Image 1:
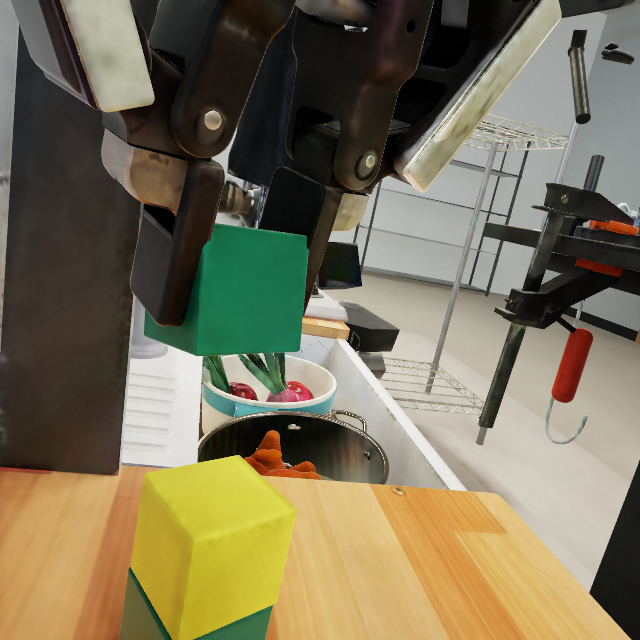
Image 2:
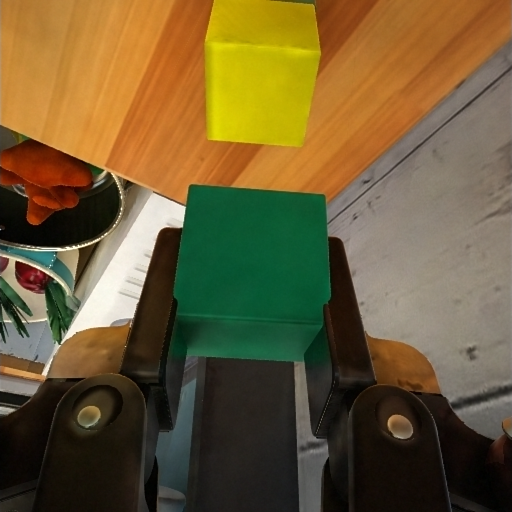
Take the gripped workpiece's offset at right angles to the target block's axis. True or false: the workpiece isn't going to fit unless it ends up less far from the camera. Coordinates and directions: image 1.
True
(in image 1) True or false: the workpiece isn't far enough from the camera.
False
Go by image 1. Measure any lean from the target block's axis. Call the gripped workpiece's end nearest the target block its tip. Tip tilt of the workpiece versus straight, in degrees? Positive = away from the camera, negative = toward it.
-8°
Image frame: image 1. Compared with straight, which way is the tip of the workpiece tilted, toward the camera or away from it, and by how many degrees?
Toward the camera, 8°
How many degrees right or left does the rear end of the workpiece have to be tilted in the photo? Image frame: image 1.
6° right.
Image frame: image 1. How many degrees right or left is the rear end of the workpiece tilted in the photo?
6° left.
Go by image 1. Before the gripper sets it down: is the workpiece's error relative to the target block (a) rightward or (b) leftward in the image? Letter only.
b
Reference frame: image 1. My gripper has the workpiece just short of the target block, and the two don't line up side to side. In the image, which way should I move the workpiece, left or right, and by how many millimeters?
Right, 6.2 mm
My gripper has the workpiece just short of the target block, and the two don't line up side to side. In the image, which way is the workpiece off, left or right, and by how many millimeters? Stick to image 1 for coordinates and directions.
Left, 6.2 mm
